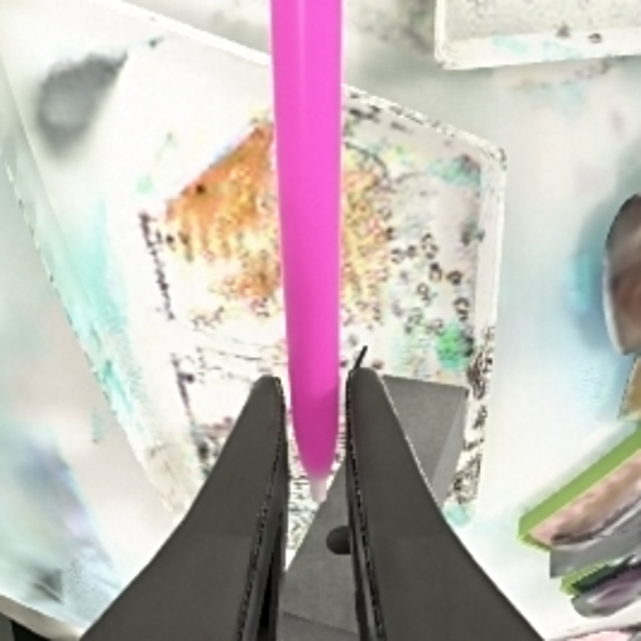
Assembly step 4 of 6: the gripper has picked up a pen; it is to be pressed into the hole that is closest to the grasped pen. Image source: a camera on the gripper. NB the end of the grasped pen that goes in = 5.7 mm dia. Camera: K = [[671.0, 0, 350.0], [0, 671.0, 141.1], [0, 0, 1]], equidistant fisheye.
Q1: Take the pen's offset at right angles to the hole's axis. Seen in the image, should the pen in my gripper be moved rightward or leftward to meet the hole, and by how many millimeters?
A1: Rightward, 2.8 mm

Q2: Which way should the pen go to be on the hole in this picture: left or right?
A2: right

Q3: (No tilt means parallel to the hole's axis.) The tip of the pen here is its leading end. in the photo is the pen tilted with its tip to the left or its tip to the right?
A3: left

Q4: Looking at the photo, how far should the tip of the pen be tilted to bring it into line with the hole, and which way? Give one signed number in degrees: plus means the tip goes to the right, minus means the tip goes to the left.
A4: 5°

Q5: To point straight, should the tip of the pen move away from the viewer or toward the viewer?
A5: toward

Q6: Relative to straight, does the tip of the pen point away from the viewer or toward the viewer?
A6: away

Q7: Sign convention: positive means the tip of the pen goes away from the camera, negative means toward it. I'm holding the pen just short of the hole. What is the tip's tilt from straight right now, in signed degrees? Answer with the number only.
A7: 7

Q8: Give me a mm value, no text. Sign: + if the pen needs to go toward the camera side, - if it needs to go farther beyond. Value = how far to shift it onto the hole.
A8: 2.1
